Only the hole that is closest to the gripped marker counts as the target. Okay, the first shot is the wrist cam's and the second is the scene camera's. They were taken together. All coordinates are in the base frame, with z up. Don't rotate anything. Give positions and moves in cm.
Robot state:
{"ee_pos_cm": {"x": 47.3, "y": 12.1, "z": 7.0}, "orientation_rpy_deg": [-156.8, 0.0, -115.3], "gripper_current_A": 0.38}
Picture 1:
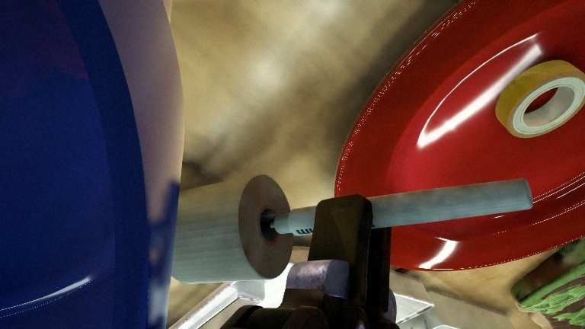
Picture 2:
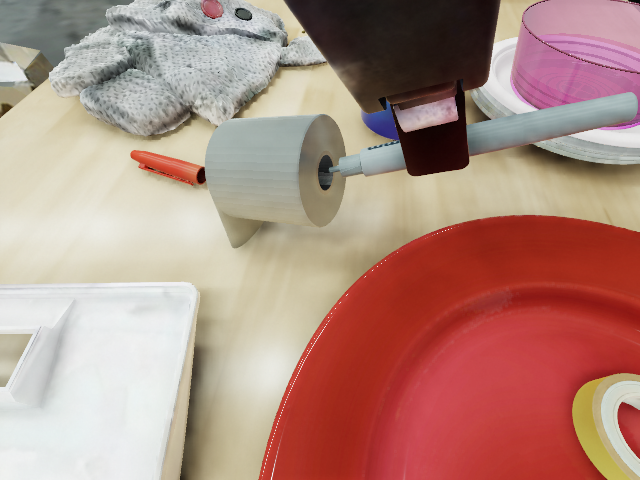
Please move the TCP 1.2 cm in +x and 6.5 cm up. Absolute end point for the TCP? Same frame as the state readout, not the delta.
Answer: {"x": 48.5, "y": 12.1, "z": 13.5}
